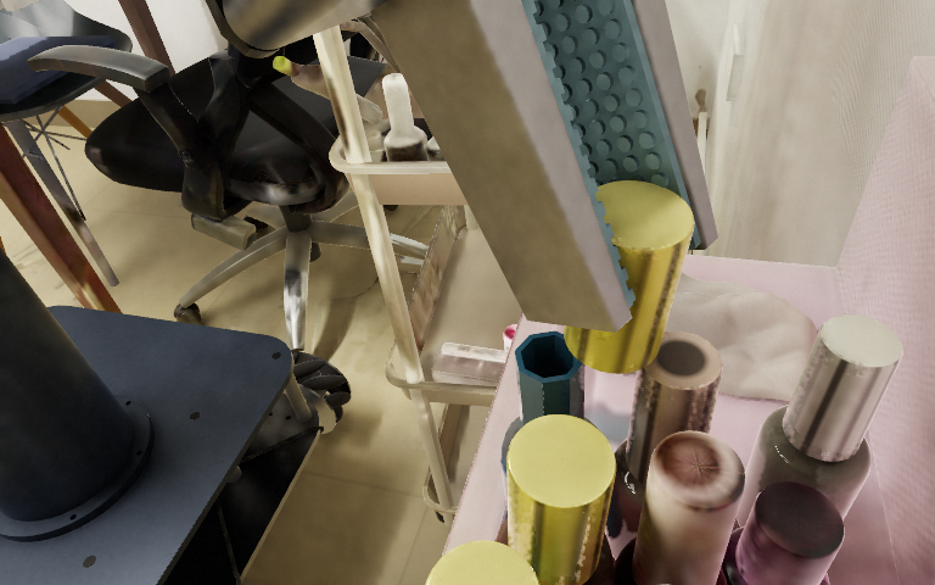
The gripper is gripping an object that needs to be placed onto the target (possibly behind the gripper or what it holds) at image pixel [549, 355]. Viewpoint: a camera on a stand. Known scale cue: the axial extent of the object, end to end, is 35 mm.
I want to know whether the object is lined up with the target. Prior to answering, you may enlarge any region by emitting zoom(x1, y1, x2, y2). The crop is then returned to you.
zoom(420, 120, 790, 490)
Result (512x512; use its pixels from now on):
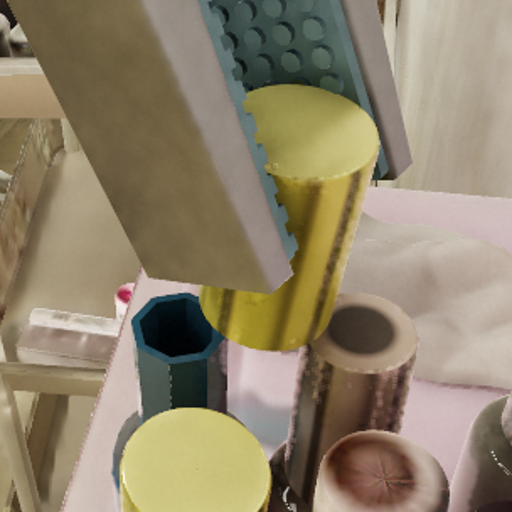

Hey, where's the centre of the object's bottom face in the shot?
[264, 300]

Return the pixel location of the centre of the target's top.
[178, 326]

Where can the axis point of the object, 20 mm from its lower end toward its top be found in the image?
[282, 210]

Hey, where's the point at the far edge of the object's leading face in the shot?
[263, 253]

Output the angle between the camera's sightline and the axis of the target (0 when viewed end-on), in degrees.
42°

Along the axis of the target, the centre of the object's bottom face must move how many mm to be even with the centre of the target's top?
6 mm

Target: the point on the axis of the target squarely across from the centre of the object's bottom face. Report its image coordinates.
[177, 302]

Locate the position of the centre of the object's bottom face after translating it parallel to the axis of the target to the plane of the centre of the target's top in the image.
[262, 325]

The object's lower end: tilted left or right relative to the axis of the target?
left

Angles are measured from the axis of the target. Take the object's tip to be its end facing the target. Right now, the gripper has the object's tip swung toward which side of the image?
Left

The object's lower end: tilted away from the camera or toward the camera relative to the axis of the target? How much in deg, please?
away, 3°

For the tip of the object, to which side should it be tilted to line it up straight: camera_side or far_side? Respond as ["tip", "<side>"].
["tip", "camera_side"]

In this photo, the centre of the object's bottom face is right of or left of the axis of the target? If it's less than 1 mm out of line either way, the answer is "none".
right

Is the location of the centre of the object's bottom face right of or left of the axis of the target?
right
